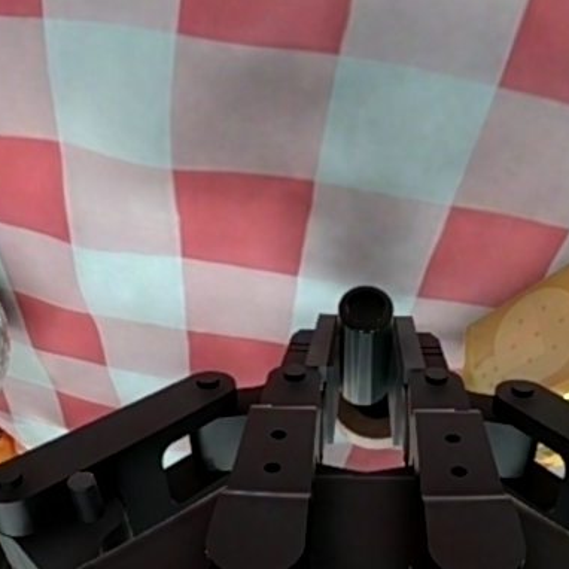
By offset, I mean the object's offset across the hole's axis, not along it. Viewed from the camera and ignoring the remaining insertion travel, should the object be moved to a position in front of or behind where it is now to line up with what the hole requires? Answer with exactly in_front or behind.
behind
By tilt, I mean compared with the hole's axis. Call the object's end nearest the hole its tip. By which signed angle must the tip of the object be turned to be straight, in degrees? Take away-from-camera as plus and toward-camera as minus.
+8.4°
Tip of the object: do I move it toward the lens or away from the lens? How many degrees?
Away from the lens, 8.4°
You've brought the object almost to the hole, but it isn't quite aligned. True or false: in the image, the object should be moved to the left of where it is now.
False
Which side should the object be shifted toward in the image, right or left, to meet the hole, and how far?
Right, 5 mm
